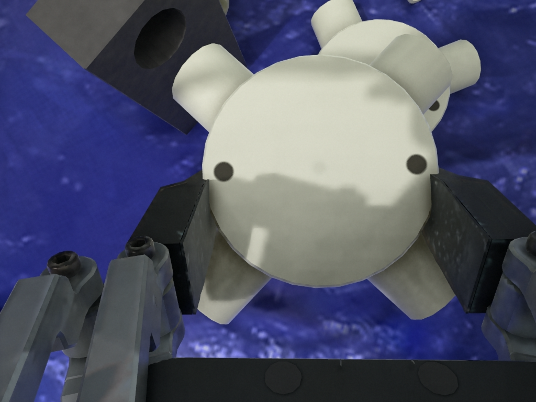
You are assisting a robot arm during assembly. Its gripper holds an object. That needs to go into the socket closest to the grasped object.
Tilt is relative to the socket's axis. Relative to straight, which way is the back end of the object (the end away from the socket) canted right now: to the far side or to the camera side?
Far side
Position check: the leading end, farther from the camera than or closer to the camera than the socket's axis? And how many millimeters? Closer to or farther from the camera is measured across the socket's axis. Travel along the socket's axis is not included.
closer, 7 mm
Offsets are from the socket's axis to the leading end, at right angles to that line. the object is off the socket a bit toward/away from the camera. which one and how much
toward, 7 mm
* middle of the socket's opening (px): x=161, y=40
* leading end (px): x=197, y=73
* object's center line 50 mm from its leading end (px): x=302, y=169
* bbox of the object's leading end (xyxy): [171, 42, 222, 100]
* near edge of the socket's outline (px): x=144, y=25
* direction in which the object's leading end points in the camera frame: [-0.73, -0.68, 0.08]
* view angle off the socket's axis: 57°
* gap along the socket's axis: 23 mm
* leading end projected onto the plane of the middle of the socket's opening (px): x=151, y=32
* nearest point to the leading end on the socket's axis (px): x=205, y=78
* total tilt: 2°
